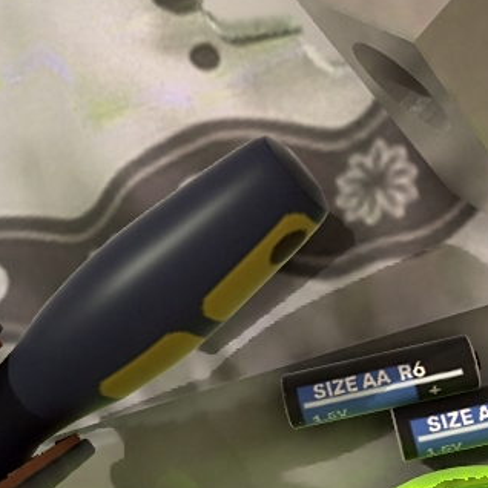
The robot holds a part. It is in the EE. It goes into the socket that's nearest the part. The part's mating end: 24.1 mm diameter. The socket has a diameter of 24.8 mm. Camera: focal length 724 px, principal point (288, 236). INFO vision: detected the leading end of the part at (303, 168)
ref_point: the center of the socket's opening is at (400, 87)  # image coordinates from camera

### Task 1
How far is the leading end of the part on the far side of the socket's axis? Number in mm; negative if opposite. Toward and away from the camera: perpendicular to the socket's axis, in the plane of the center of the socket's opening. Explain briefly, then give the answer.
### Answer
Leading end at (303, 168), socket at (400, 87)
Gap along the axis ≈ 23.9 mm
Pushed straight in, it lands at (381, 78)
Its miss has a component of 6.4 px to the far side
Scale that way ≈ 1.15 px/mm
Offset = 6.4 / 1.15 = 5.6 mm
So: 5.6

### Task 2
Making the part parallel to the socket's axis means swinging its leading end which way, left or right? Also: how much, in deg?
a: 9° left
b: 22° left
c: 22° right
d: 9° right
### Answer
a

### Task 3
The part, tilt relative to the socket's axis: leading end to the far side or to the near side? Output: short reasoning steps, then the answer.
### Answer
If it were straight, the part would be seen about 87° from end-on
It's seen about 96° from end-on
Its tail end leans 96 - 87 = 9° to the far side, so its leading end points to the near side
So: Near side

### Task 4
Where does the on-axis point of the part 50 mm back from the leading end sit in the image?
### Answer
(125, 317)

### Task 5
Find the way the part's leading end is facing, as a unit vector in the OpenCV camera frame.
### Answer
[0.76, -0.62, -0.19]

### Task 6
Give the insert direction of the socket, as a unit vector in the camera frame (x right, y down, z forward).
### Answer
[0.66, -0.75, -0.03]

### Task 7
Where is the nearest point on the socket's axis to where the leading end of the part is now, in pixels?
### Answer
(319, 180)
